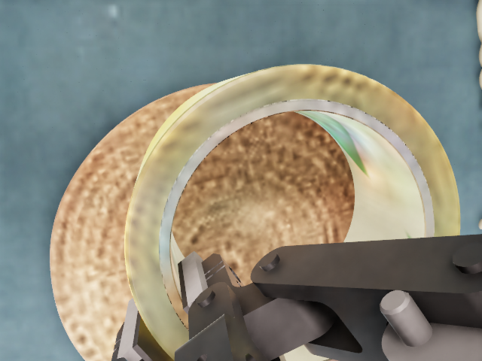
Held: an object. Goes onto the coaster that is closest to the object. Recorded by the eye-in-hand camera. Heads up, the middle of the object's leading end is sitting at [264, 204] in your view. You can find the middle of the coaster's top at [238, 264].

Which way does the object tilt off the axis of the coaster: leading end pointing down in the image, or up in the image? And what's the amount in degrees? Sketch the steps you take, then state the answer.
Leading end at [264, 204]
30 mm back along its center line: [285, 225]
If it were straight, that would be at [283, 223]
The difference has a component of 1.9 px down in the image
At about 2.94 px/mm, that's 1.9 / 2.94 = 0.6 mm
Its back end leans asin(0.6 / 30) = 1° that way, so its leading end points up in the image
Final answer: 1° up
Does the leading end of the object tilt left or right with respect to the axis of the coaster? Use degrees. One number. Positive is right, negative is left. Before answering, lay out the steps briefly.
Leading end at [264, 204]
30 mm back along its center line: [285, 225]
If it were straight, that would be at [283, 223]
The difference has a component of 1.4 px right
At about 2.95 px/mm, that's 1.4 / 2.95 = 0.5 mm
Its back end leans asin(0.5 / 30) = 1° that way, so its leading end points left
Final answer: -1
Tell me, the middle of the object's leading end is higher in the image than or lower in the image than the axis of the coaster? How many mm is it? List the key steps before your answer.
Leading end at [264, 204], coaster at [238, 264]
Gap along the axis ≈ 14.5 mm
Pushed straight on, it lands at [257, 197]
Its miss has a component of 66.7 px up in the image
Scale that way ≈ 2.24 px/mm
Offset = 66.7 / 2.24 = 29.8 mm
Final answer: 29.8 mm higher
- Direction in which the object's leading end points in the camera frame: [-0.17, -0.18, 0.97]
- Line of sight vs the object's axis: 19°
